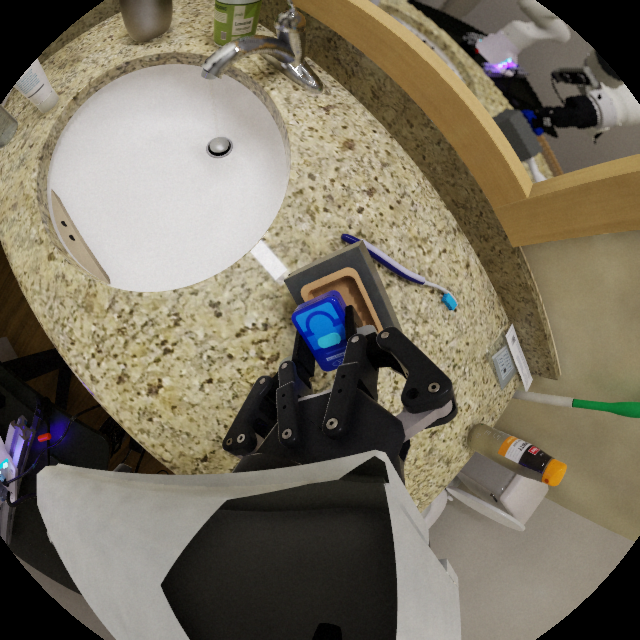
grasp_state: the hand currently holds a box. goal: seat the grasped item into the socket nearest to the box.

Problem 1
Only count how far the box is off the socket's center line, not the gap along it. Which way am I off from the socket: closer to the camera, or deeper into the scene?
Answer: Deeper into the scene.
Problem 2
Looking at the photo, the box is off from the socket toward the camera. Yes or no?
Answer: No
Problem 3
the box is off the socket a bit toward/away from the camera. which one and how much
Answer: away, 5 mm
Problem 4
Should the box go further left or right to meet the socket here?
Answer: right
